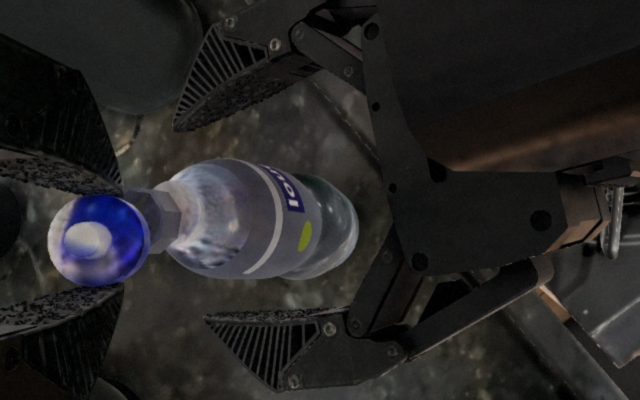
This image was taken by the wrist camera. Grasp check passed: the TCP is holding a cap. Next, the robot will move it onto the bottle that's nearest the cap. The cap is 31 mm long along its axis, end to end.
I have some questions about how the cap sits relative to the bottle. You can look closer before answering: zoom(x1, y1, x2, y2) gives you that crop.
zoom(0, 100, 230, 330)
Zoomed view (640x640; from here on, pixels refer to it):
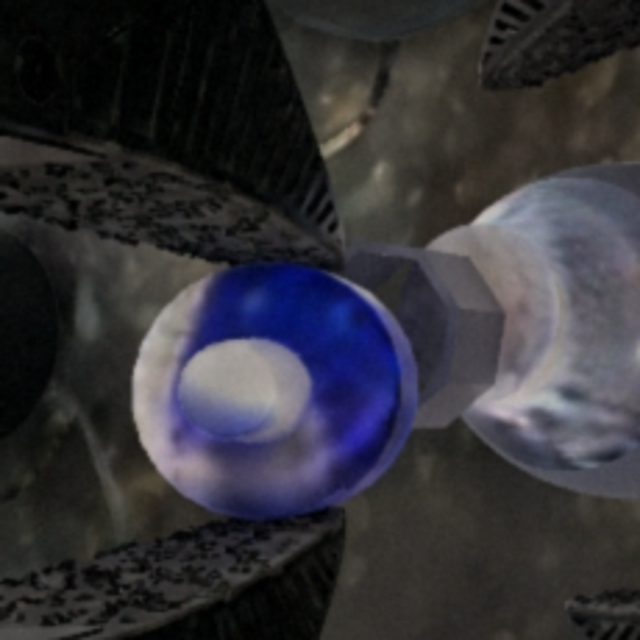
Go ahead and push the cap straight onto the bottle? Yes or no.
No. Tilt the cap's rear end 23° further from the camera, pivoting on its leading end. Shift the cap 8 mm toward the top of the picture and 6 mm nearer to the camera. Then push it straight on.
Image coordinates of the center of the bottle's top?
(375, 332)
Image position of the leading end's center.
(295, 390)
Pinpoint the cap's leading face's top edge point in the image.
(303, 269)
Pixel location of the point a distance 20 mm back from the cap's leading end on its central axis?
(253, 389)
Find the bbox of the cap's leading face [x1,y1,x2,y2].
[168, 270, 419, 512]
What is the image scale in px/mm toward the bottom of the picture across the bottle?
7.9
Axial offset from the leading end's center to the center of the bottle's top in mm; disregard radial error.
8 mm
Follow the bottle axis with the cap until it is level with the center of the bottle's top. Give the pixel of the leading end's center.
(333, 391)
